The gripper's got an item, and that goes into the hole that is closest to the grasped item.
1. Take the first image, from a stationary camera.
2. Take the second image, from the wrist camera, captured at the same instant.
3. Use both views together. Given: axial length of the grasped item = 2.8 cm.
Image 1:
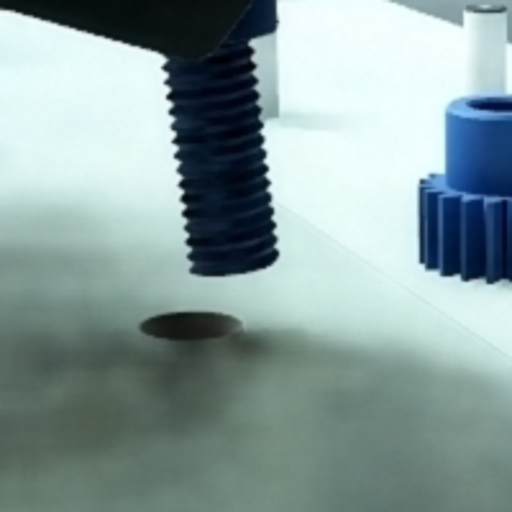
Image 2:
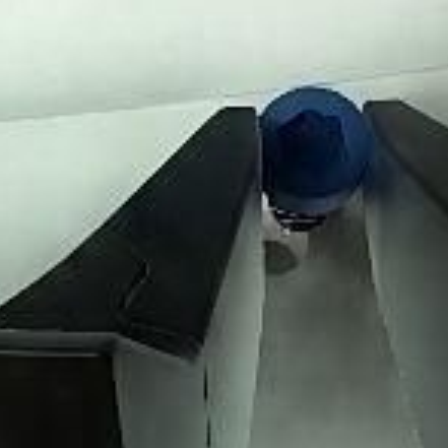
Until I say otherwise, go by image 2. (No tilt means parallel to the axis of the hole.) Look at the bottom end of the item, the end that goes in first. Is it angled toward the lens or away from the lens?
away

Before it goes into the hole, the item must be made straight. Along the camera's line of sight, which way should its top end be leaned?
Away from the camera

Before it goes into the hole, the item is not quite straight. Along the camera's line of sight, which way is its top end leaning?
Toward the camera

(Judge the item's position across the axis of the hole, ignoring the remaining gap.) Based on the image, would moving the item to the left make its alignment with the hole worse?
No

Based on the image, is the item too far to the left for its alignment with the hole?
No

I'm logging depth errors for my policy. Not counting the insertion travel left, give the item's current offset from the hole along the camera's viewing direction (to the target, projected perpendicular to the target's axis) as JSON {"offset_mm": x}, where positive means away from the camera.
{"offset_mm": 4.2}

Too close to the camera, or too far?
Too far.
